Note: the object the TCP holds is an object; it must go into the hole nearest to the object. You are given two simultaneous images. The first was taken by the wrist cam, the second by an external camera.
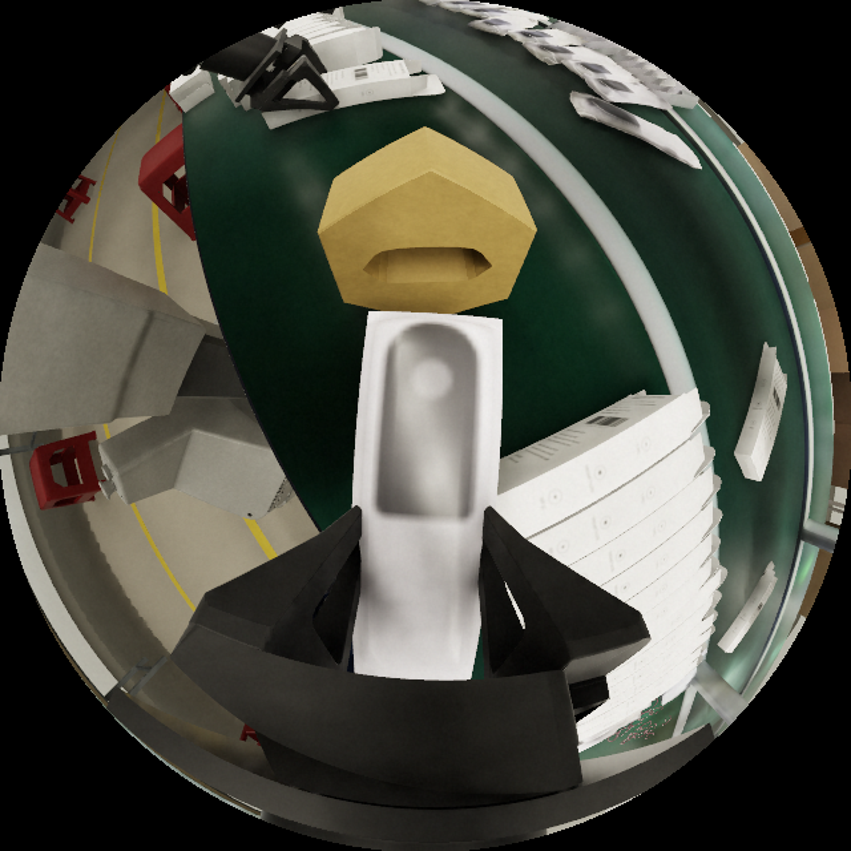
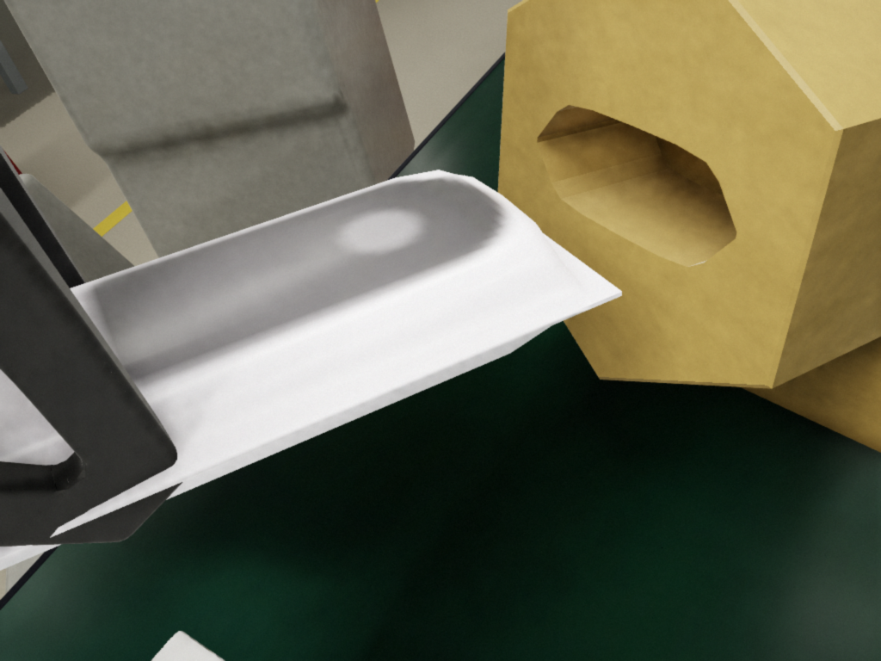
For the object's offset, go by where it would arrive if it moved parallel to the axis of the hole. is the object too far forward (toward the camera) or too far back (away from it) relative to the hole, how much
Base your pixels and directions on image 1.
too far back, 2.9 mm
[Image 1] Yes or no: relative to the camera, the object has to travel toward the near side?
Yes
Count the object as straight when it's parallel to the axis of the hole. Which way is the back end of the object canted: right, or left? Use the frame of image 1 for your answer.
It's canted left.
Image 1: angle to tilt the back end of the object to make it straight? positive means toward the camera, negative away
+8°
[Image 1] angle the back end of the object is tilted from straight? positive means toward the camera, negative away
-8°
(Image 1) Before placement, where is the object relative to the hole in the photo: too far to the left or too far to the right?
It's too far to the right.
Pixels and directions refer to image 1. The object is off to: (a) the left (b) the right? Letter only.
b
